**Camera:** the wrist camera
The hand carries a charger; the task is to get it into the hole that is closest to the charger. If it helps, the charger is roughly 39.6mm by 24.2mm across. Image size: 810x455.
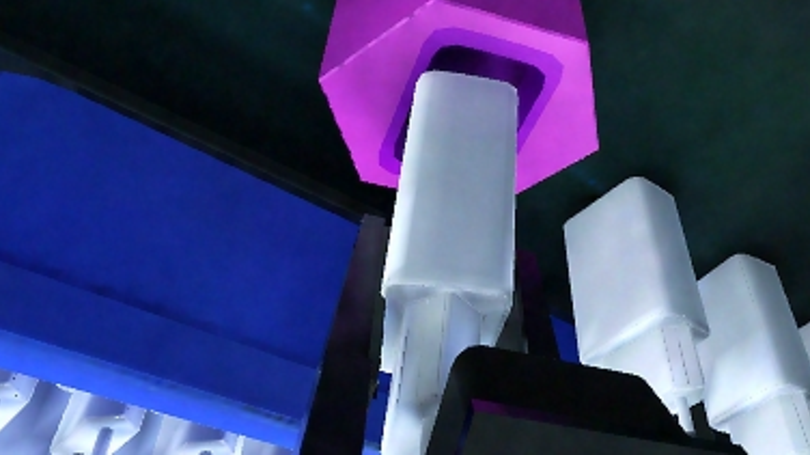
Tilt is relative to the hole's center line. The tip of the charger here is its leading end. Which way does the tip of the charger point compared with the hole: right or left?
Right
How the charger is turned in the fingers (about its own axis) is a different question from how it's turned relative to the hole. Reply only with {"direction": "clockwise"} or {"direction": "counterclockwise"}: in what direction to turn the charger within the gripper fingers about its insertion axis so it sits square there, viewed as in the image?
{"direction": "clockwise"}
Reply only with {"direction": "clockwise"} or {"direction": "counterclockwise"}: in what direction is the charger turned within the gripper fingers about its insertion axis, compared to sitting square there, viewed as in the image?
{"direction": "counterclockwise"}
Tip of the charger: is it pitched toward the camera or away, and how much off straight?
Toward, 3°
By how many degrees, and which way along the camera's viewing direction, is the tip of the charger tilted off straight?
3° toward the camera
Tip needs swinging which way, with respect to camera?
Away from the camera.
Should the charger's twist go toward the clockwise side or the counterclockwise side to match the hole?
clockwise
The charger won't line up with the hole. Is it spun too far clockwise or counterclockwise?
It's spun 10° too far counterclockwise.
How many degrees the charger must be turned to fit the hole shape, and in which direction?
10° clockwise
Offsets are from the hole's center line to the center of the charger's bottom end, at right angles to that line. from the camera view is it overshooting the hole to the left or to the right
to the left
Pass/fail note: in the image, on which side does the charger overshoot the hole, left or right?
Left
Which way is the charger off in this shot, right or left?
It's off to the left.
